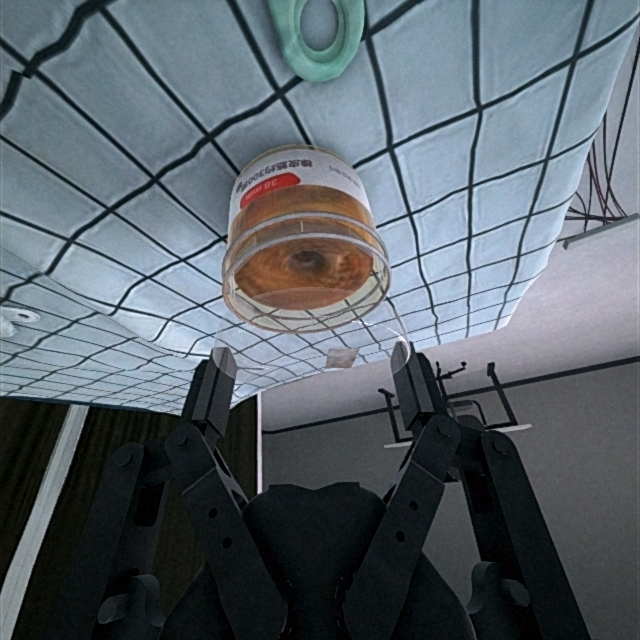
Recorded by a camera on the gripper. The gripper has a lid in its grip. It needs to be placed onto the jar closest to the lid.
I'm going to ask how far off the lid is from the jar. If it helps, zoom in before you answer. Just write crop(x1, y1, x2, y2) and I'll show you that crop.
crop(160, 140, 460, 440)
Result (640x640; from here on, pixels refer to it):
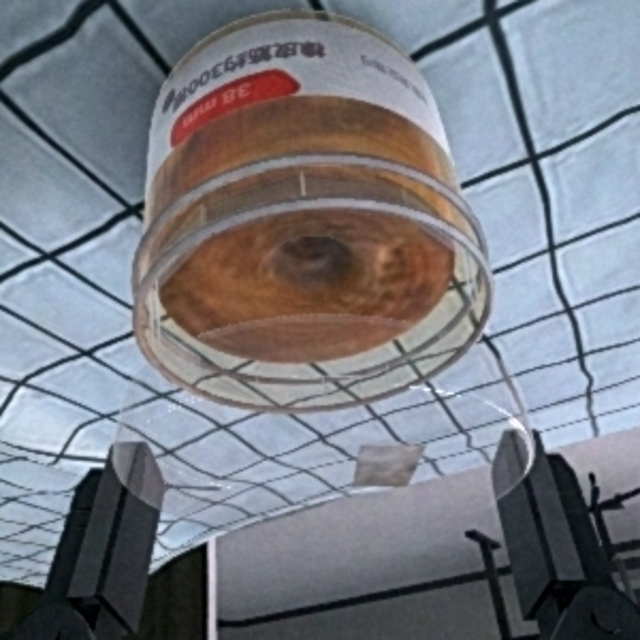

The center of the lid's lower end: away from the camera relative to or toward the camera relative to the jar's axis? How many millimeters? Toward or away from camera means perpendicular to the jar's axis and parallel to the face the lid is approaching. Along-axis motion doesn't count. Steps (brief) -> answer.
Leading end at [325, 432], jar at [319, 336]
Gap along the axis ≈ 23.0 mm
Pushed straight on, it lands at [316, 345]
Its miss has a component of 8.2 px away from the camera
Scale that way ≈ 2.3 px/mm
Offset = 8.2 / 2.3 = 3.6 mm
Final answer: Away, 3.6 mm

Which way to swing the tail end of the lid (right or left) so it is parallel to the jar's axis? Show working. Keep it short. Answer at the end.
Leading end at [325, 432]
10 mm back along its center line: [326, 474]
If it were straight, that would be at [330, 474]
The difference has a component of 4.1 px left
At about 4.69 px/mm, that's 4.1 / 4.69 = 0.9 mm
Its tail end leans asin(0.9 / 10) = 5° that way, so its leading end points right
Final answer: Right

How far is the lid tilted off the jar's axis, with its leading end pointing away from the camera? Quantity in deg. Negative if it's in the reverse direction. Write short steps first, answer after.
If it were straight, the lid would be seen about 66° from end-on
It's seen about 64° from end-on
Its tail end leans 66 - 64 = 2° toward the camera, so its leading end points away from the camera
Final answer: +2

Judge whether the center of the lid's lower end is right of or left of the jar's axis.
Left

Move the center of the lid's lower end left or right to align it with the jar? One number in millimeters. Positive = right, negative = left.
+1.0

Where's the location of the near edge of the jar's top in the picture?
[304, 201]

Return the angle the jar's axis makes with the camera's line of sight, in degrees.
56°

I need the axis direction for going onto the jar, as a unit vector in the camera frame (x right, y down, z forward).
[-0.11, -0.87, 0.48]

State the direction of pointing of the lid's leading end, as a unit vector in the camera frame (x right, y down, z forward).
[-0.03, -0.86, 0.51]

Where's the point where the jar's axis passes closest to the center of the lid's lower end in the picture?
[329, 424]
